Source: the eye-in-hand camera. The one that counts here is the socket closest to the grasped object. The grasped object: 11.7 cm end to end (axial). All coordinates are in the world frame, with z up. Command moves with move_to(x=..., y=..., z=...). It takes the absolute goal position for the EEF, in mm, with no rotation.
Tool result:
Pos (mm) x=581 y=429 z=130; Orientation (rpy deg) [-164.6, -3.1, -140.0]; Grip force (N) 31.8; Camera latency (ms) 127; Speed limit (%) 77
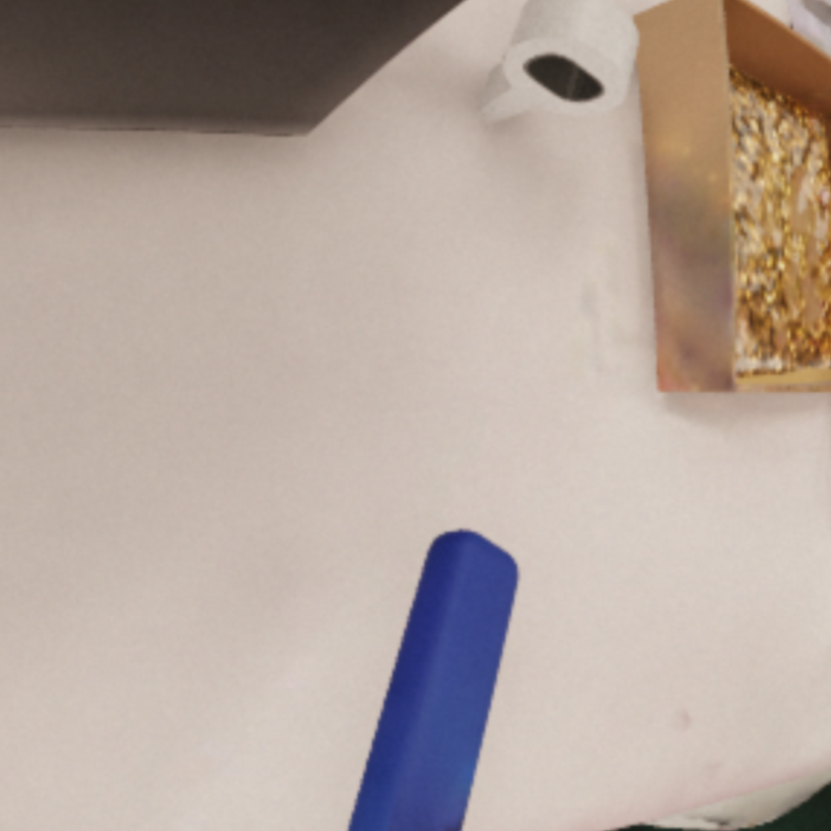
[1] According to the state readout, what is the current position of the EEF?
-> x=581 y=429 z=130
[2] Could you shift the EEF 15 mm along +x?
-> move_to(x=596, y=429, z=130)
